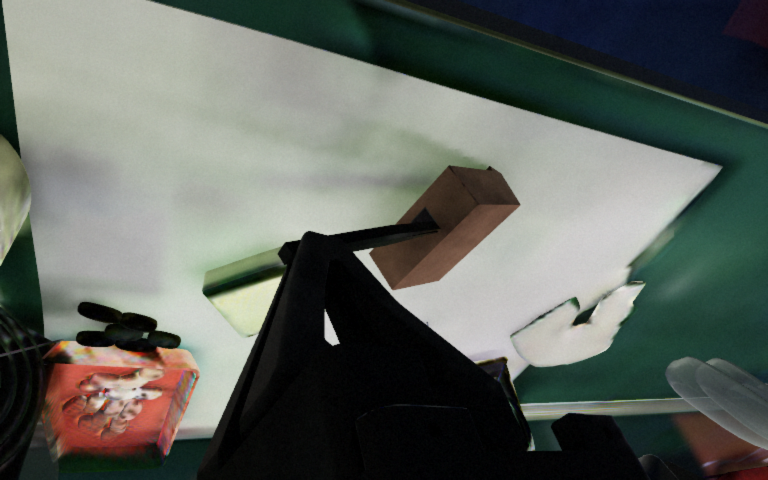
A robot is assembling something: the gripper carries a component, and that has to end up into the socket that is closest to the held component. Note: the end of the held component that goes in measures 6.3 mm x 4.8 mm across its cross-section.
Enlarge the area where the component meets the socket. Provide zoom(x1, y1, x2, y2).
zoom(390, 190, 490, 290)
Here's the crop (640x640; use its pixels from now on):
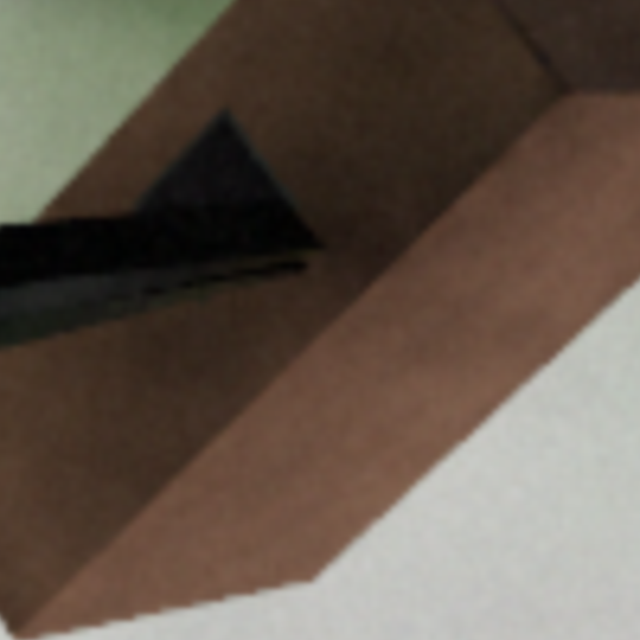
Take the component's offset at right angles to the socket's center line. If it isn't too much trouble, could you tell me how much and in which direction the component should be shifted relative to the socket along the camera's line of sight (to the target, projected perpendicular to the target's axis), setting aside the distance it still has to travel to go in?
8 mm away from the camera
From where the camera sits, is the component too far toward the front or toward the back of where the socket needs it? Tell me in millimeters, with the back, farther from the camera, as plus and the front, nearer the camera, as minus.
-8 mm
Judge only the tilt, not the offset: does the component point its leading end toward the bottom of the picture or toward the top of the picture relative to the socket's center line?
Up
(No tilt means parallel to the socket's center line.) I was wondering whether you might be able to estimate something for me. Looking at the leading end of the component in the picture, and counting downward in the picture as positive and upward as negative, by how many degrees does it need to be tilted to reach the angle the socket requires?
+4°
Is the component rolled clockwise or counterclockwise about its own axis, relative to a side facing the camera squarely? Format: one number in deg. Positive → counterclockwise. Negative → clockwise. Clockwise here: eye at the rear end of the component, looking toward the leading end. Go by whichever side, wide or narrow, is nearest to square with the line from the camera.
32
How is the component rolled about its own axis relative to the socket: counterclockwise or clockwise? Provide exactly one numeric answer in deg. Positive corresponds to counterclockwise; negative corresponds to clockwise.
1
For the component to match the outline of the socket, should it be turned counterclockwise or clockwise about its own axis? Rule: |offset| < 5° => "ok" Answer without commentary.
ok
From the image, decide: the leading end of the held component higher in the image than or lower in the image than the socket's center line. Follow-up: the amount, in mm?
Lower, 3 mm
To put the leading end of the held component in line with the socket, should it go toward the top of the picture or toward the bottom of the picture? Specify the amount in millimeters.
Up, 3 mm
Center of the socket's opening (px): (213, 206)
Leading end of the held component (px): (294, 236)
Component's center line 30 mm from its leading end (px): (53, 279)
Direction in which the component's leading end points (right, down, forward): [0.62, -0.12, 0.78]
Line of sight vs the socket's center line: 35°
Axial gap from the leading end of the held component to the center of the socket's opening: 2 mm
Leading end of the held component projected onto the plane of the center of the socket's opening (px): (307, 235)
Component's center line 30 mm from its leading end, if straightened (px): (46, 249)
